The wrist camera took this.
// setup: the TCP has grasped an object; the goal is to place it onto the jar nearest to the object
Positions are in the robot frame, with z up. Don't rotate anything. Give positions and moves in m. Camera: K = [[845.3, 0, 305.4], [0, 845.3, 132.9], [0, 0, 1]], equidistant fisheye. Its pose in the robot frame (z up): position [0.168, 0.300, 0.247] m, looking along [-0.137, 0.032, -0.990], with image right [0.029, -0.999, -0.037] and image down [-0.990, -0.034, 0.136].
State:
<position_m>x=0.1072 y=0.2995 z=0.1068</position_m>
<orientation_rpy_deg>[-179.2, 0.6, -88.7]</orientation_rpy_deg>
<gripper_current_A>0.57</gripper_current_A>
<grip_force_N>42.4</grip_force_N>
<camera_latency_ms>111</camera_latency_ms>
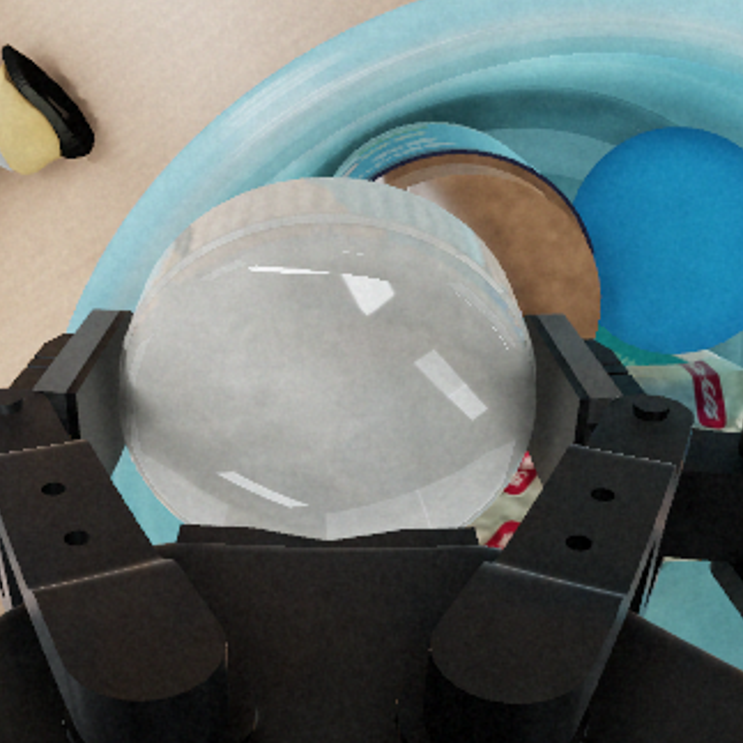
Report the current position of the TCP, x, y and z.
x=0.1072 y=0.2995 z=0.1068
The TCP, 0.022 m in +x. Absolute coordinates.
x=0.1292 y=0.2995 z=0.1068
